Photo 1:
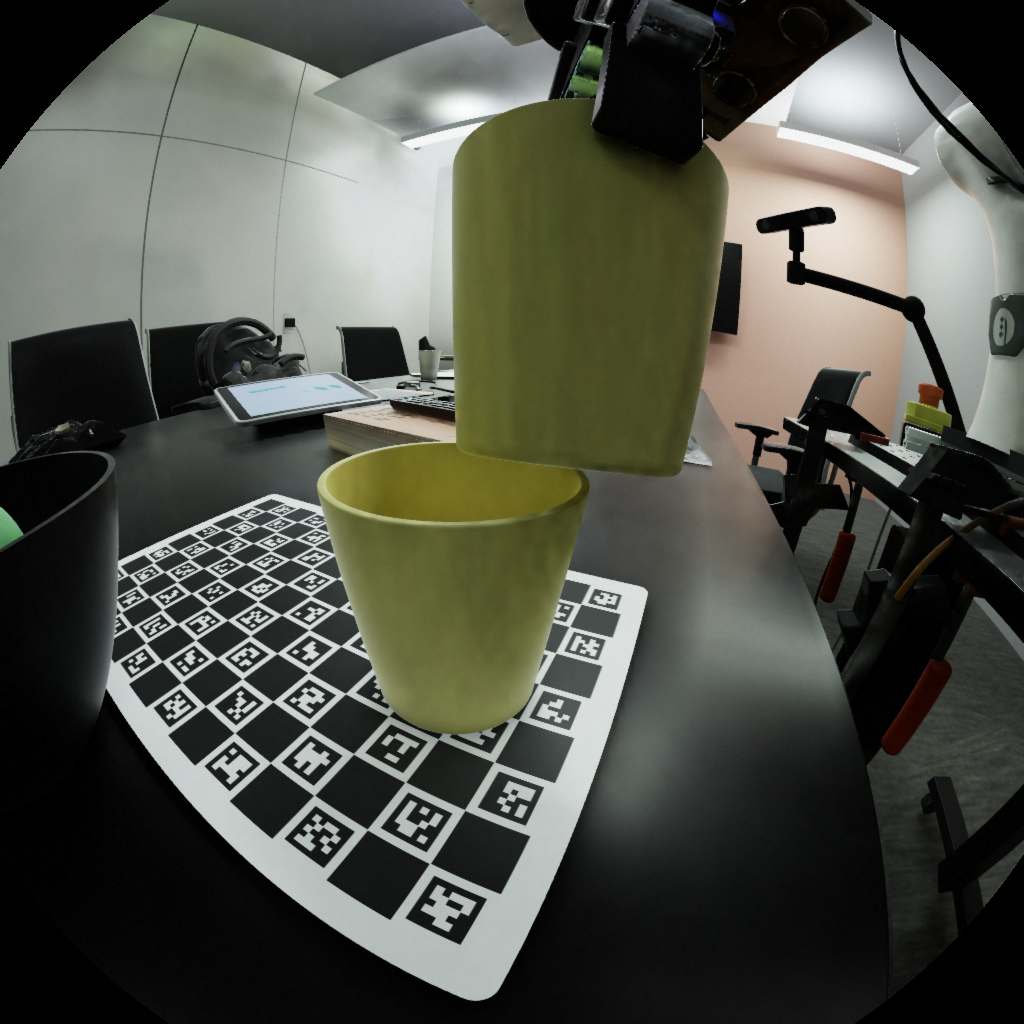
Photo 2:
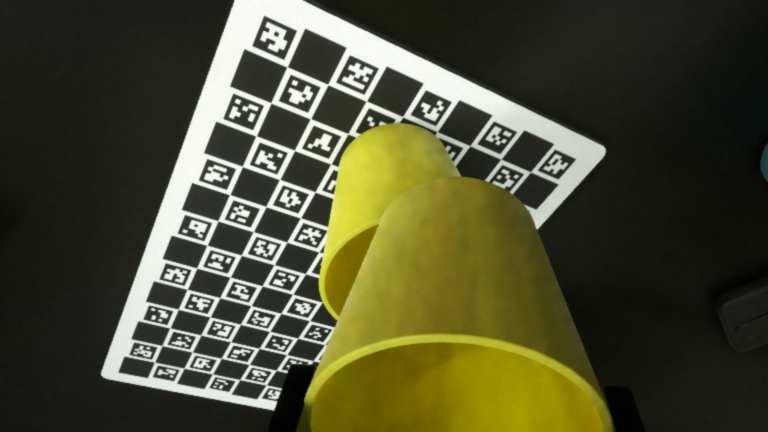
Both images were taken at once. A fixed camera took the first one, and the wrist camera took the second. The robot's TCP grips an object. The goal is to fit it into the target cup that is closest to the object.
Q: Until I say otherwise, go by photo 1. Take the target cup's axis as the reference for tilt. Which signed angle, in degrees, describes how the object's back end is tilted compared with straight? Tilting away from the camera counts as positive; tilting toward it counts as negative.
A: +12°

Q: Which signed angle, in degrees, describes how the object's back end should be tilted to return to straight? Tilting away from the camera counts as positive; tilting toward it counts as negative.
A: -12°

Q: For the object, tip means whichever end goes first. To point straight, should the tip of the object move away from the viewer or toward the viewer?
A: away

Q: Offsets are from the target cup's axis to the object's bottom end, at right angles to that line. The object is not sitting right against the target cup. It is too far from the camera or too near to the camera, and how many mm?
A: Too near to the camera, by 11.0 mm.

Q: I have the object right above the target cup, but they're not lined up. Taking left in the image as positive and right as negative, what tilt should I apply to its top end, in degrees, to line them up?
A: 3°

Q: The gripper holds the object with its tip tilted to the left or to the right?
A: The tip is tilted to the left.

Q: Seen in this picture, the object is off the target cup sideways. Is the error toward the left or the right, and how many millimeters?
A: Toward the right, 31.1 mm

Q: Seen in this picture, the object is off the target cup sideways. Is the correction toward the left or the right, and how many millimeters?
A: Toward the left, 31.1 mm

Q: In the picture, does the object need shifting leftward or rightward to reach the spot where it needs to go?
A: It needs shifting leftward.
